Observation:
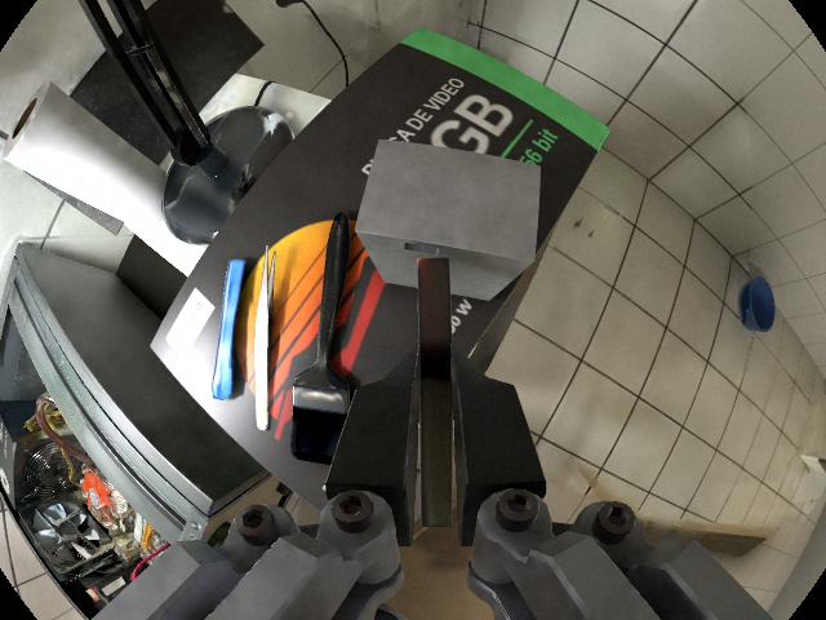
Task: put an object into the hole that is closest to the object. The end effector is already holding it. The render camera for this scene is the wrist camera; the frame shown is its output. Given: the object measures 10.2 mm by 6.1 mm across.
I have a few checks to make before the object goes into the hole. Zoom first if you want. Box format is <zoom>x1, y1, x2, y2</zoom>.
<zoom>350, 190, 520, 360</zoom>
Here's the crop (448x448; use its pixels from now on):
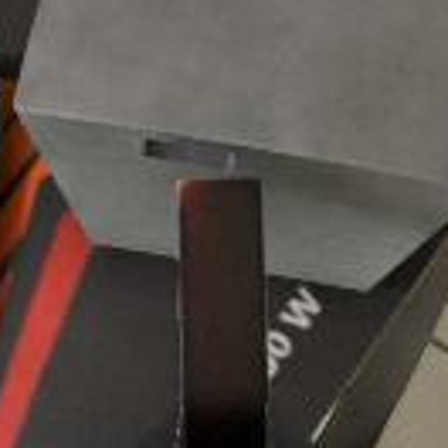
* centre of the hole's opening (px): [186, 154]
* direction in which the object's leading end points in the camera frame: [-0.01, -0.99, 0.13]
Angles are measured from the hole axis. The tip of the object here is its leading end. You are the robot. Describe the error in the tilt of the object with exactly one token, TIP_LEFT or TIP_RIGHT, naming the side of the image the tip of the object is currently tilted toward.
TIP_LEFT
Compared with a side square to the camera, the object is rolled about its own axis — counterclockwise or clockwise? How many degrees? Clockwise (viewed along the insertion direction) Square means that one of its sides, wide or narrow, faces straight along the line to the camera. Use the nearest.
0.5° clockwise
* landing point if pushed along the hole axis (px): [224, 154]
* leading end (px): [219, 183]
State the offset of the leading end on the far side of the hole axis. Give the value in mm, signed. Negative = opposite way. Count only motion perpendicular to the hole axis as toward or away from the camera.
-3.0
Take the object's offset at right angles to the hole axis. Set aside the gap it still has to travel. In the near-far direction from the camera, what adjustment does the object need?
Move it farther from the camera.
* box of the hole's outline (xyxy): [137, 137, 233, 171]
